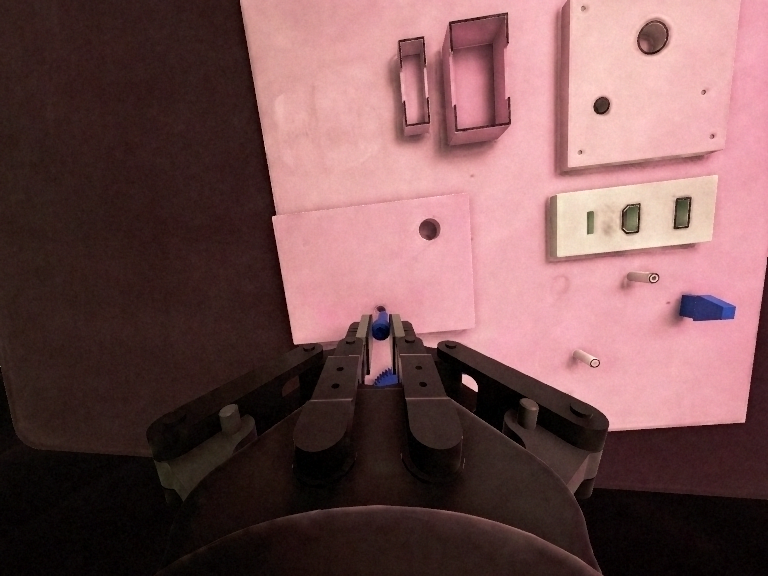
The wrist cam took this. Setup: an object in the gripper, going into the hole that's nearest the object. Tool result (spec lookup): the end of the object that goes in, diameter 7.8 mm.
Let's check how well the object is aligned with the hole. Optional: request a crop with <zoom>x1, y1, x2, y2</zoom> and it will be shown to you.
<zoom>340, 260, 440, 360</zoom>
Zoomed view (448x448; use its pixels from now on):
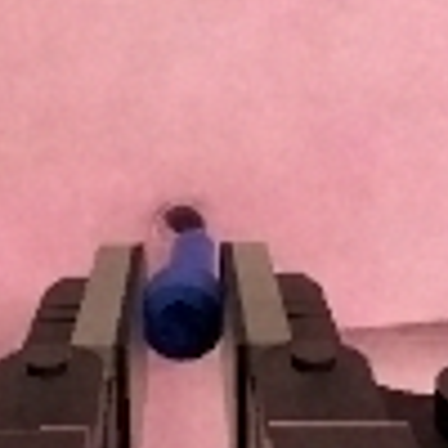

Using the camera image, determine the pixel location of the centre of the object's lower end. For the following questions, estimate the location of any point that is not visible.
[193, 250]

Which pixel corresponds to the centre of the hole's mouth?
[181, 229]

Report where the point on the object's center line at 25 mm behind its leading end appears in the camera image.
[182, 318]

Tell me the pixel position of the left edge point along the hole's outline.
[157, 229]

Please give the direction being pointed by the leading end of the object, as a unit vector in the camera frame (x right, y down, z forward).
[0.06, -0.27, 0.96]

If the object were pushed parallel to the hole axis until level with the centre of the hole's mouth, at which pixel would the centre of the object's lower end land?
[196, 232]

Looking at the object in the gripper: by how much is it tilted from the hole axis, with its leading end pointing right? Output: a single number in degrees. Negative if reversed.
+2

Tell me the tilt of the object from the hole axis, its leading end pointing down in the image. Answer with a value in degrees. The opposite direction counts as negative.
-7
